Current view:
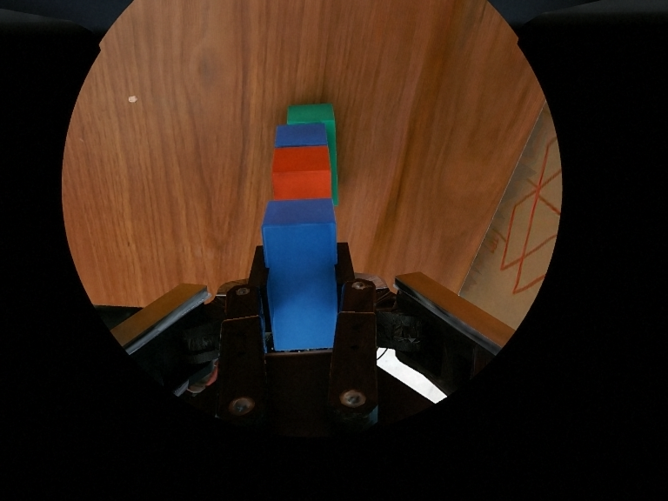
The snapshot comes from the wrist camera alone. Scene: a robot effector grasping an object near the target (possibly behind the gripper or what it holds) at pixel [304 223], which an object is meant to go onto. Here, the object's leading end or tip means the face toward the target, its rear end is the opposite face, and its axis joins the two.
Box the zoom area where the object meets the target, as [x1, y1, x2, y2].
[170, 110, 400, 340]
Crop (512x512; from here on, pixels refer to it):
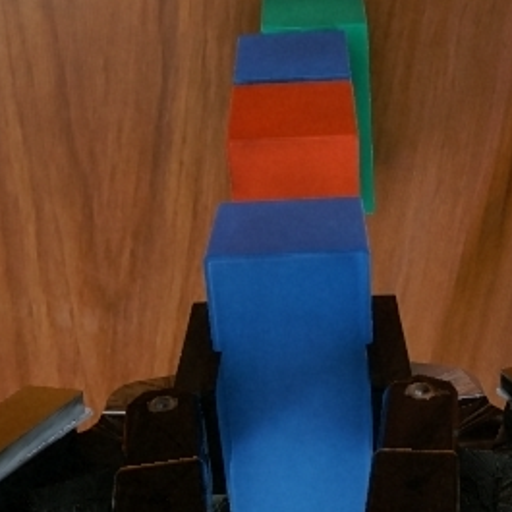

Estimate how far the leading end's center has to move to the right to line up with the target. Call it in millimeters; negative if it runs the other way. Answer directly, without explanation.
+0.7

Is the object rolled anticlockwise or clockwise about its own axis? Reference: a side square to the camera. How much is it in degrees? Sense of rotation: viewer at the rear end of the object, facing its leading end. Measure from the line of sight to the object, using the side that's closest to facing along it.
anticlockwise, 3.8 degrees

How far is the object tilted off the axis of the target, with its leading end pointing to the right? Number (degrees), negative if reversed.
+0.4

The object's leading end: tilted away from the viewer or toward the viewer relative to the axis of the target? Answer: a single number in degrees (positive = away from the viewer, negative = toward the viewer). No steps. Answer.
+12.4

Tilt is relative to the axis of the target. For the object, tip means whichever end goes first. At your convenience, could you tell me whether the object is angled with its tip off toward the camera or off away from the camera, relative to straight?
Away

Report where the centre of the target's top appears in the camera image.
(300, 252)

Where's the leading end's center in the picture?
(298, 332)

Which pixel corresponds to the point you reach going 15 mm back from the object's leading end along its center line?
(298, 366)

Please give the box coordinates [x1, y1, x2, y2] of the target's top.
[223, 134, 365, 352]

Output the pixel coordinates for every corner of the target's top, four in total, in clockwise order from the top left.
(223, 140), (359, 134), (365, 345), (250, 352)

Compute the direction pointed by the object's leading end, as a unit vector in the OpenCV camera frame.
[-0.06, -0.44, 0.90]

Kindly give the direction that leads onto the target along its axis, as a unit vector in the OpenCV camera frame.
[-0.06, -0.62, 0.78]

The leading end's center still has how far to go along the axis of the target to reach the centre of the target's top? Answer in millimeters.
29.9 mm

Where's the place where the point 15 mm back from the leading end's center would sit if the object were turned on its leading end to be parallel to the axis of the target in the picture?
(298, 379)

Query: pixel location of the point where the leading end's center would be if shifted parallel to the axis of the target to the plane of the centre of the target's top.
(297, 251)
